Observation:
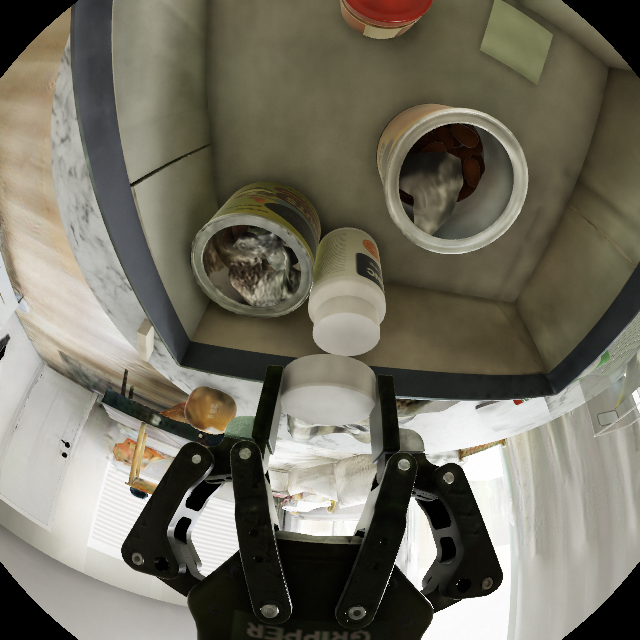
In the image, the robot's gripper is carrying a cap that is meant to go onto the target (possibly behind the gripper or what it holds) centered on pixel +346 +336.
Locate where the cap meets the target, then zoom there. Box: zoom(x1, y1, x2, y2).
zoom(260, 270, 450, 460)
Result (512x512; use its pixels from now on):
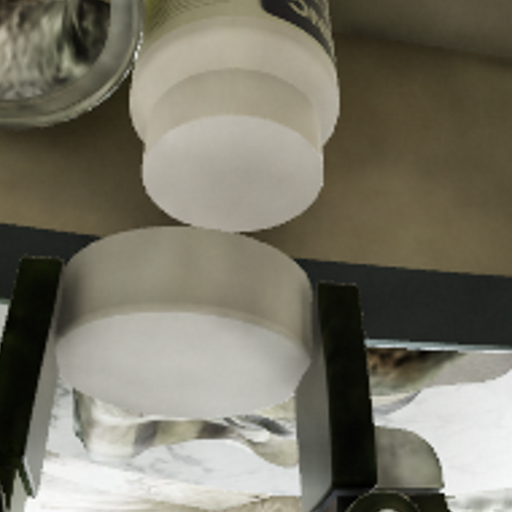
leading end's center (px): [185, 297]
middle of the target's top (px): [232, 179]
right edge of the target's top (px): [323, 183]
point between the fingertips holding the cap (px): [186, 290]
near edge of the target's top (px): [237, 114]
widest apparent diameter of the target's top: 182 px
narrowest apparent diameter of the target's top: 116 px
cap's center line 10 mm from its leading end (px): [182, 345]
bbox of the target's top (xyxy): [142, 115, 324, 233]
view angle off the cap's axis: 60°
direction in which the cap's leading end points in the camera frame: [0.08, -0.73, 0.67]
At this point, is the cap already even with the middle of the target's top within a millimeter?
no
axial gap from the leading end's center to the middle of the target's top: 36 mm
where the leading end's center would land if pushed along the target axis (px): [195, 154]
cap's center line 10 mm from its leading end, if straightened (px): [181, 345]
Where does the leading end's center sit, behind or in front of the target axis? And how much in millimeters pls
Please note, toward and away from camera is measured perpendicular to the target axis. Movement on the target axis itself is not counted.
in front, 8 mm
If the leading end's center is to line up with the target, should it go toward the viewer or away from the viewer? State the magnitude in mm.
away, 8 mm
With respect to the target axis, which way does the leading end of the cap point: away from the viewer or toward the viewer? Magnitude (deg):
toward, 1°
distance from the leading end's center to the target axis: 12 mm
